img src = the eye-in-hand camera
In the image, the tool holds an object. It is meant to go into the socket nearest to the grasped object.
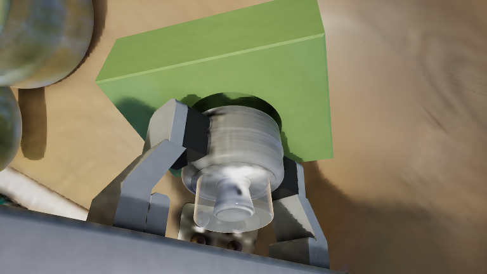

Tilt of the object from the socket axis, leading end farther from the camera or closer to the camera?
closer
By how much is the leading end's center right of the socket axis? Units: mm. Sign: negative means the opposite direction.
0
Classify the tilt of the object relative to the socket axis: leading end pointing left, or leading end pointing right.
left
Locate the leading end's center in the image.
(232, 134)
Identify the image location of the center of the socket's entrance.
(233, 127)
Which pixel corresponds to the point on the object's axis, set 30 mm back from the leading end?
(234, 200)
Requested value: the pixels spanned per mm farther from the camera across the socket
1.5
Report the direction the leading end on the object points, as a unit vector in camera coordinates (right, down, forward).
[-0.04, -0.82, 0.58]
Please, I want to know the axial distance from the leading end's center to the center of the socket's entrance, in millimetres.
5 mm
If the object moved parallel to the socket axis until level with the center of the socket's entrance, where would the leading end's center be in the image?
(233, 126)
